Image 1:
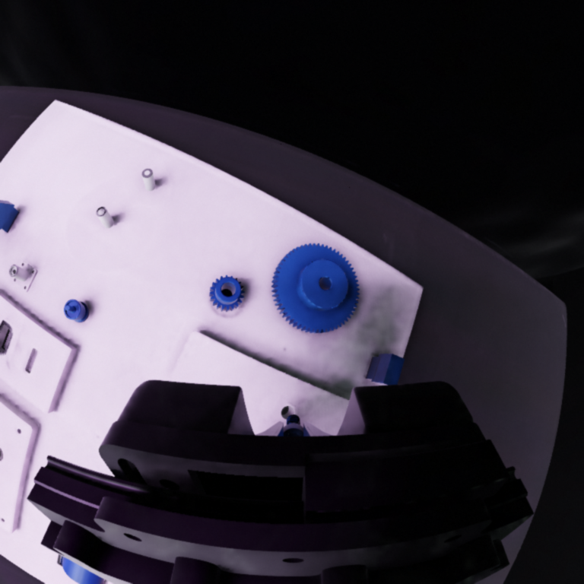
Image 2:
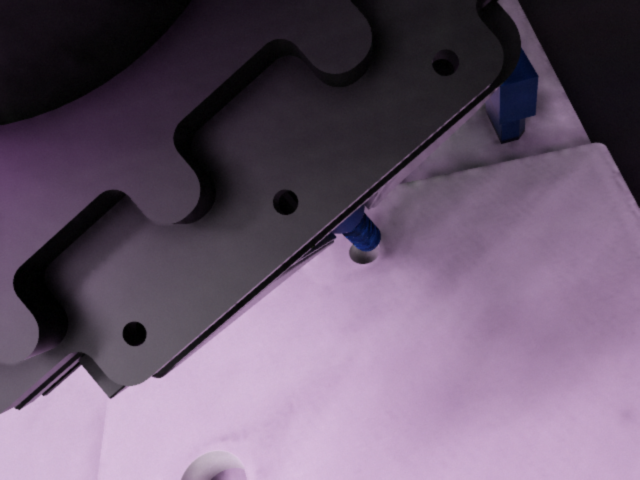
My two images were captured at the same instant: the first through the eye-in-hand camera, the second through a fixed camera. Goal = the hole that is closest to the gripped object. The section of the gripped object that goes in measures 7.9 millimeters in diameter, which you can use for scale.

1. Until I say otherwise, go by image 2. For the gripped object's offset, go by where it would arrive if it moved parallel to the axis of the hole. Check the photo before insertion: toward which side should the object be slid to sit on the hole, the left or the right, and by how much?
The left, 1.7 mm
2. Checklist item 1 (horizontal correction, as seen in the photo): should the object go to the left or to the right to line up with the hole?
Left
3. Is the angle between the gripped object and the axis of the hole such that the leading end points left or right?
right
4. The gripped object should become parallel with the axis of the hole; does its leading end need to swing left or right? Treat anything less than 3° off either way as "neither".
left
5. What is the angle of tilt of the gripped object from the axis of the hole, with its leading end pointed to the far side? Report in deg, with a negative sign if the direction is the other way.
+13
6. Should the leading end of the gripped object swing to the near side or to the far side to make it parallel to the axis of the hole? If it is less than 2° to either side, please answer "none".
near side
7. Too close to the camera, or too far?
Too close.
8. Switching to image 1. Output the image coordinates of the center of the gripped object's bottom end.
(293, 420)
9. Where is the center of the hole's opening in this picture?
(288, 412)
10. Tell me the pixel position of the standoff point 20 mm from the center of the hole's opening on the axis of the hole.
(297, 419)
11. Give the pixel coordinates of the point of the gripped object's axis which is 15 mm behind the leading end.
(293, 429)
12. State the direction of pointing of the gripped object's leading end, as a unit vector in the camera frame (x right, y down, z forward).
[0.00, 0.06, 1.00]
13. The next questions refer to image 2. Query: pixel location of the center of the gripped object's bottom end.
(367, 237)
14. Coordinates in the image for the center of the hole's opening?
(364, 250)
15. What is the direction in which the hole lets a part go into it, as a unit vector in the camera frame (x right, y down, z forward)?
[0.21, 0.59, 0.78]
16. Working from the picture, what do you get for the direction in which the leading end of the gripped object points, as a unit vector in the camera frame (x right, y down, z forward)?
[0.38, 0.33, 0.86]
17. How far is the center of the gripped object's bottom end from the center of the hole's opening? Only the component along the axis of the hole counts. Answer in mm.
8.8 mm
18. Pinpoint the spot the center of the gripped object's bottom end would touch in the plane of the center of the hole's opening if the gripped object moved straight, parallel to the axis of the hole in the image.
(372, 256)
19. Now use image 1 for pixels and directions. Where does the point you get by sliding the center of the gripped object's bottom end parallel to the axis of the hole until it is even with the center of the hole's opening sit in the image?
(289, 417)
